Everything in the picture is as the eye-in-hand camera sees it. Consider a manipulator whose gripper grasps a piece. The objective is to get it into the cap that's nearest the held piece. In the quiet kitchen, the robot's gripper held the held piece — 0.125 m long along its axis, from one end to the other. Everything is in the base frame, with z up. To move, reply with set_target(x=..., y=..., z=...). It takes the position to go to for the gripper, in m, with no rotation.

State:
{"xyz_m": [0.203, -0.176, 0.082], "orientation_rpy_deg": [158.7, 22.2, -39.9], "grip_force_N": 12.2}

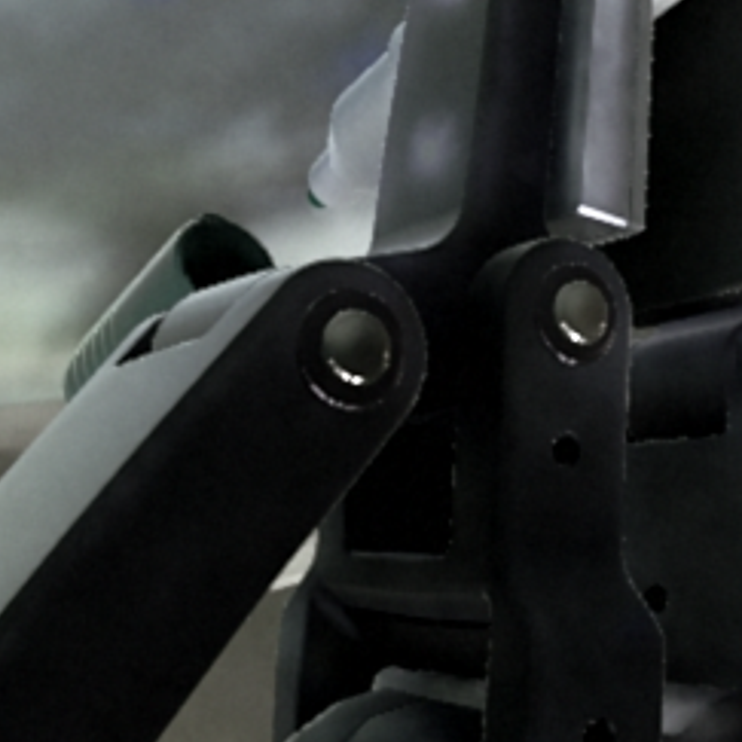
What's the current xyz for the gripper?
[0.203, -0.176, 0.082]
